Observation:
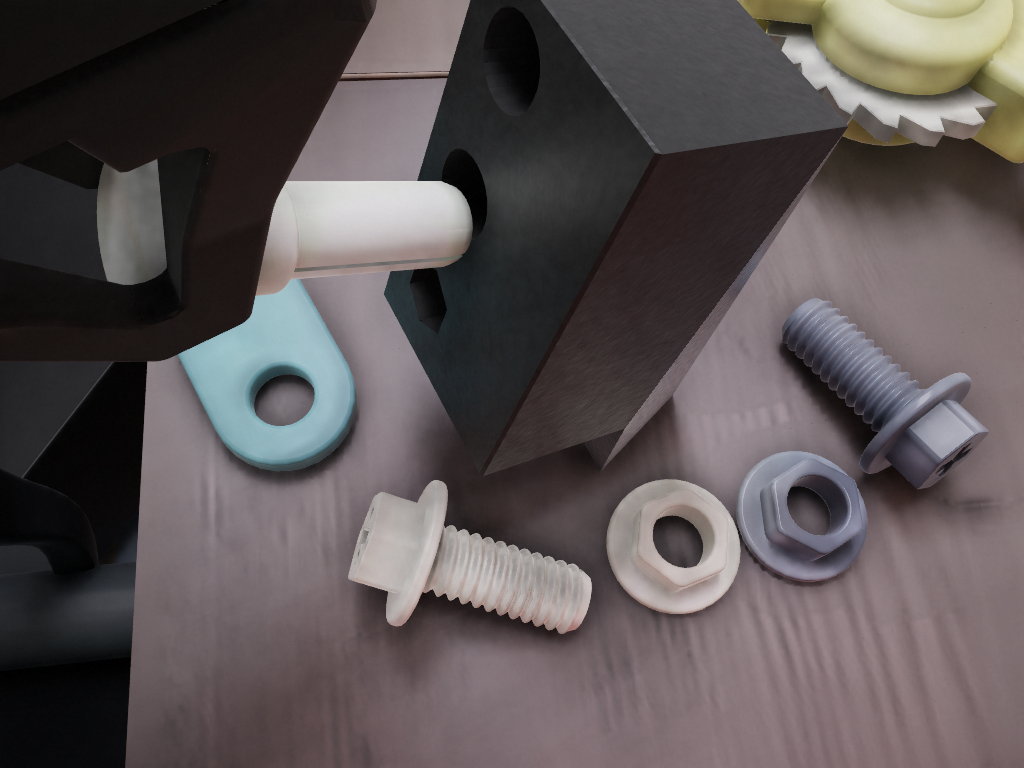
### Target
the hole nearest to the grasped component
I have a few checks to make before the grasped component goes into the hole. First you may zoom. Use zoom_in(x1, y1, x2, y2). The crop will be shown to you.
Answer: zoom_in(140, 20, 560, 440)
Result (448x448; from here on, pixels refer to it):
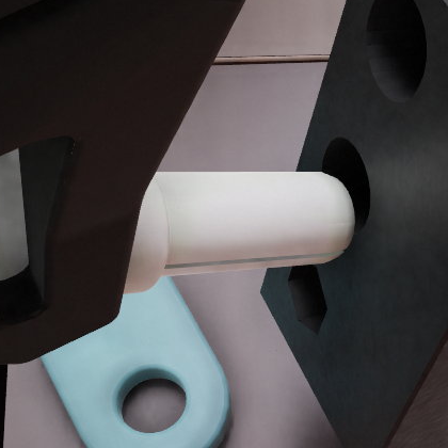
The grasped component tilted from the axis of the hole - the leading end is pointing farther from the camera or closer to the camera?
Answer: Farther
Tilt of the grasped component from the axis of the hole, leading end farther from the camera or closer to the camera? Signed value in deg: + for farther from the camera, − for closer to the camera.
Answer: +12
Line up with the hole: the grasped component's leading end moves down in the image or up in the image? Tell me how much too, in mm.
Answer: Up, 5 mm
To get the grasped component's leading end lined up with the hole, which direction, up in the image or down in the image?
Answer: Up
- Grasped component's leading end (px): (332, 217)
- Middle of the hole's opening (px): (345, 186)
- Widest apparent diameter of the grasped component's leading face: 85 px
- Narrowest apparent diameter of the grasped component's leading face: 53 px
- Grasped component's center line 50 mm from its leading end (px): (35, 229)
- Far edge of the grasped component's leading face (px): (306, 220)
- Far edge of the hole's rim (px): (323, 190)
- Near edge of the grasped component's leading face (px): (360, 214)
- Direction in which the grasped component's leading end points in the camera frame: [0.72, -0.15, 0.67]
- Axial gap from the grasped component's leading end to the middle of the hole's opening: 3 mm
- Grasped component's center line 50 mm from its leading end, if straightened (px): (18, 271)
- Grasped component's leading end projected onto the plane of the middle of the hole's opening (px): (349, 214)
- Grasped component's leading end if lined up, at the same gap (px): (328, 189)
